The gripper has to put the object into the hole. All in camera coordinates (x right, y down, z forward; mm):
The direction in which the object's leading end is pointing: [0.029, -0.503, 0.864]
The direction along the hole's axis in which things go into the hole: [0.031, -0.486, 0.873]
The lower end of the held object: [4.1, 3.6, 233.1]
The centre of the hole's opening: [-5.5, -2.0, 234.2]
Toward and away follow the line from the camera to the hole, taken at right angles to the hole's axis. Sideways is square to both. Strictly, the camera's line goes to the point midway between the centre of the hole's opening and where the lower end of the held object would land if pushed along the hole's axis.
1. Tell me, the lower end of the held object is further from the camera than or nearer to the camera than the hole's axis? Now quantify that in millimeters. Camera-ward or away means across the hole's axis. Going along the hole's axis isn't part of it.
4 mm further
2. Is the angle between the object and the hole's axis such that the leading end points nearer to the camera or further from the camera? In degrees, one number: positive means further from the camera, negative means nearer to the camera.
-1
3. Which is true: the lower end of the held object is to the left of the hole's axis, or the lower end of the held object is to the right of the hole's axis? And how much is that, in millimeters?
10 mm right
